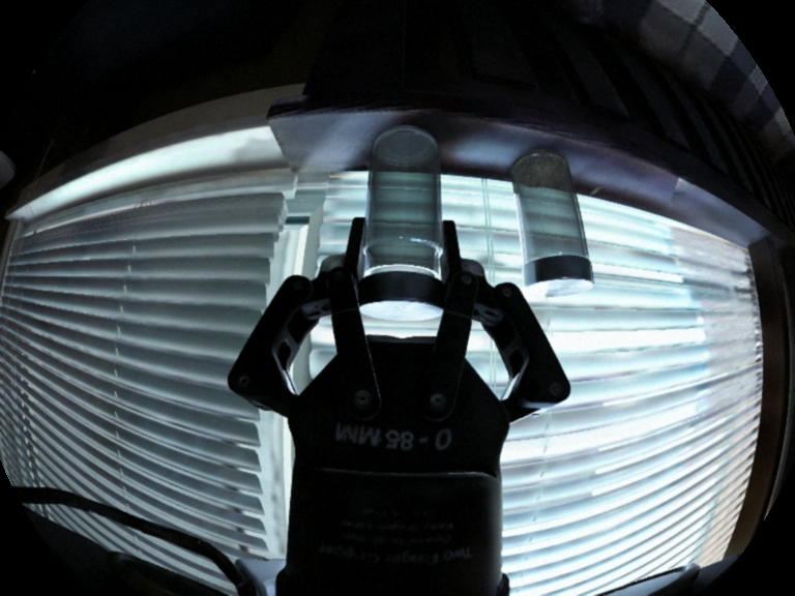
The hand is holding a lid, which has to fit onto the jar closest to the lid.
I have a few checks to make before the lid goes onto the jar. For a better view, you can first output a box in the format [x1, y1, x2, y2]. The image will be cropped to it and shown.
[350, 220, 480, 350]
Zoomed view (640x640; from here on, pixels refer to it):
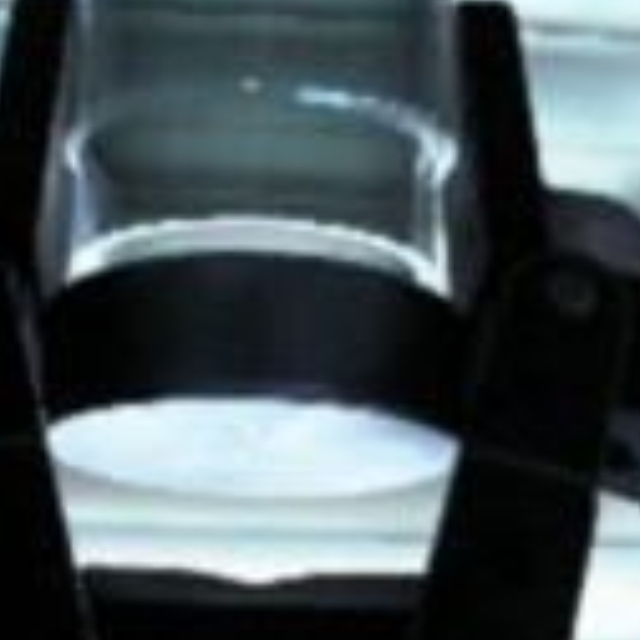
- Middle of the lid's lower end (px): (255, 326)
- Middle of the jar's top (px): (253, 277)
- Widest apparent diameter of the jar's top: 365 px
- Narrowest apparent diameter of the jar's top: 106 px
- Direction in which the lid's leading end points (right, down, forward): [0.04, -0.96, 0.27]
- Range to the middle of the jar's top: 15.3 cm
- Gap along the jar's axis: 5.1 mm
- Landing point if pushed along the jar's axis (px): (256, 279)

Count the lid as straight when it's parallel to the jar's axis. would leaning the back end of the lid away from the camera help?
yes

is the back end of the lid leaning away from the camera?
no

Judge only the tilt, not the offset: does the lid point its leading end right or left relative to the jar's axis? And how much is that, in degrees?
0 deg
